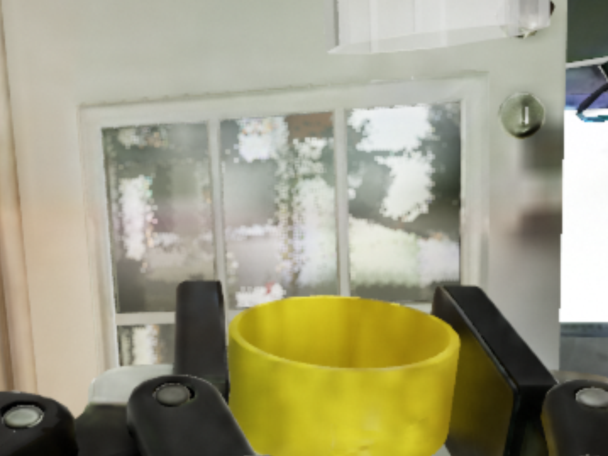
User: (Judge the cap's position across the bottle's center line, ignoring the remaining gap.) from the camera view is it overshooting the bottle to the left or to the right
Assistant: to the left
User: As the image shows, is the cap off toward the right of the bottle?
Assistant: No
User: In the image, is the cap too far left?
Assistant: Yes
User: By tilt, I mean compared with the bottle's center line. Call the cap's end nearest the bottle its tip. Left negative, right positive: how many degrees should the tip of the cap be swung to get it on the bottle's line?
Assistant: -6°
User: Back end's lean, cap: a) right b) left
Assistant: b
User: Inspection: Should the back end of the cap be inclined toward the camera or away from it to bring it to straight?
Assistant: The back end should be inclined 9° toward the camera.
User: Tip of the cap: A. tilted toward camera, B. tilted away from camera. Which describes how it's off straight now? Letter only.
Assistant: A
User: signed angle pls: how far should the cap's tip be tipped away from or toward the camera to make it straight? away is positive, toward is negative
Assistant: +9°
